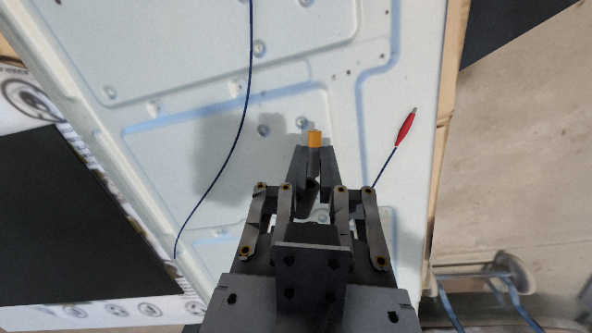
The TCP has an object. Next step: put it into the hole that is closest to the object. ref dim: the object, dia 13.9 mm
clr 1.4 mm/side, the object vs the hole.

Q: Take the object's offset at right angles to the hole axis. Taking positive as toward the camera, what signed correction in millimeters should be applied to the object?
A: +11 mm

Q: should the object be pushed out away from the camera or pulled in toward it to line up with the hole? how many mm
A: pulled in toward the camera, 11 mm

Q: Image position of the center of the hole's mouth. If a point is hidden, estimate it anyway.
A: (308, 183)

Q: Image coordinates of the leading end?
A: (313, 175)

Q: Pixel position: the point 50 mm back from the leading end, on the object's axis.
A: (314, 129)

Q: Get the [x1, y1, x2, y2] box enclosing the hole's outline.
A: [300, 178, 315, 187]

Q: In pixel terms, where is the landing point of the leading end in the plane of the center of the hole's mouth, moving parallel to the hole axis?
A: (311, 179)

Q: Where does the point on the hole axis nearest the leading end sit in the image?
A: (309, 179)
